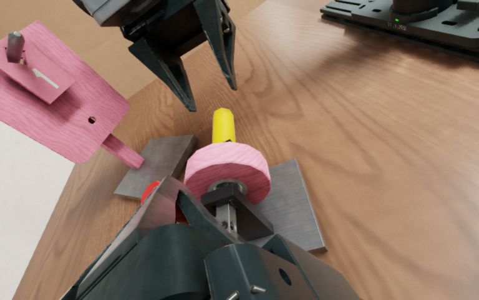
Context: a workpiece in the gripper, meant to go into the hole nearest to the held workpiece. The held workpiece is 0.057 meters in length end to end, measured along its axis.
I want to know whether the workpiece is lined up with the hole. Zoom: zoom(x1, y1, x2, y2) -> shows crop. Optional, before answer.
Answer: zoom(180, 160, 280, 260)
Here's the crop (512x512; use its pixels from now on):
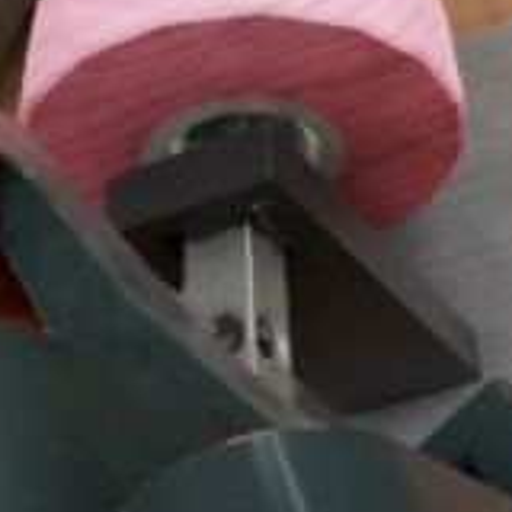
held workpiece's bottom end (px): (210, 331)
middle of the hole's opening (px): (217, 337)
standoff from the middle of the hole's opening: 2.7 mm
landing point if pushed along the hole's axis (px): (221, 339)
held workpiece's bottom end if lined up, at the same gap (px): (206, 330)
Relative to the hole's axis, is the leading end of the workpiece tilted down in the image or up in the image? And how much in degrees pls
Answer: Unclear from this view: somewhere between 15° up and 14° down. A closer look or another angle would help.
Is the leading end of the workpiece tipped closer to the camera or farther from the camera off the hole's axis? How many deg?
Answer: Hard to tell from this view: somewhere between 11° closer and 18° farther. I'd look again from closer, or from another side.
